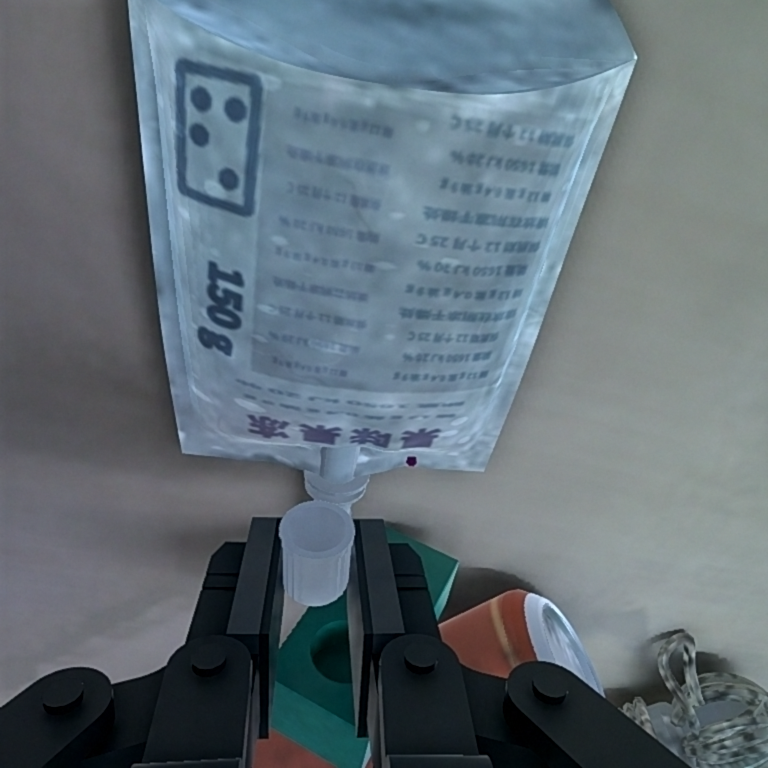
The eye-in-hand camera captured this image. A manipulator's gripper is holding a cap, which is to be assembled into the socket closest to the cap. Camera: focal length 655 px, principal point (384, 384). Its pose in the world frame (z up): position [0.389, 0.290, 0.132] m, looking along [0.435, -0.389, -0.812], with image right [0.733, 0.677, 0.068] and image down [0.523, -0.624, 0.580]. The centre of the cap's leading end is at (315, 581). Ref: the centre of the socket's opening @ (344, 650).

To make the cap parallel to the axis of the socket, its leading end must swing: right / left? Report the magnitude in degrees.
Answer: left, 4°
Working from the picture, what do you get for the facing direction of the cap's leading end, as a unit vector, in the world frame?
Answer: [0.62, -0.79, -0.02]
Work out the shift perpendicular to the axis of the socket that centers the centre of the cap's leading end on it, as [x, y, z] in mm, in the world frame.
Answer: [7.5, 5.1, 0.4]
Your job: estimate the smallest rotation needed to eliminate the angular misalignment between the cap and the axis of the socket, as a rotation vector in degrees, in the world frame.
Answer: [-1, -1, -4]
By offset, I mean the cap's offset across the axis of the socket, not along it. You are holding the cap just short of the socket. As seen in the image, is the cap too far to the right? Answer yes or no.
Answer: No
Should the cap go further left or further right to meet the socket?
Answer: right
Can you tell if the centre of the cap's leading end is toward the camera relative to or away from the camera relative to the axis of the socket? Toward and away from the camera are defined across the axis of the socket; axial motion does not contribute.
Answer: toward
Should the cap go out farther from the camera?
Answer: Yes
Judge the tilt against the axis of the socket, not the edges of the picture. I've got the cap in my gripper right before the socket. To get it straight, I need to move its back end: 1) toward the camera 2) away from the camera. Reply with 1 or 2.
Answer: 2
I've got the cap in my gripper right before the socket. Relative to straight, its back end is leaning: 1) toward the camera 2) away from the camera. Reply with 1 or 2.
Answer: 1
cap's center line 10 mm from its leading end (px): (316, 551)
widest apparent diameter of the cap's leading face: 66 px
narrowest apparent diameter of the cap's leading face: 55 px
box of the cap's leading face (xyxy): [282, 555, 348, 610]
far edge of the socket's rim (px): (349, 620)
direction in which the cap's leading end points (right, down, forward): [-0.08, 0.80, 0.59]
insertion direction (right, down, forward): [-0.15, 0.81, 0.57]
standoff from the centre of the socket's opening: 24.4 mm
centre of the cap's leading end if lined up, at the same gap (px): (357, 584)
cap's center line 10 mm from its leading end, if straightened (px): (319, 550)
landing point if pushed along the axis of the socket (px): (306, 648)
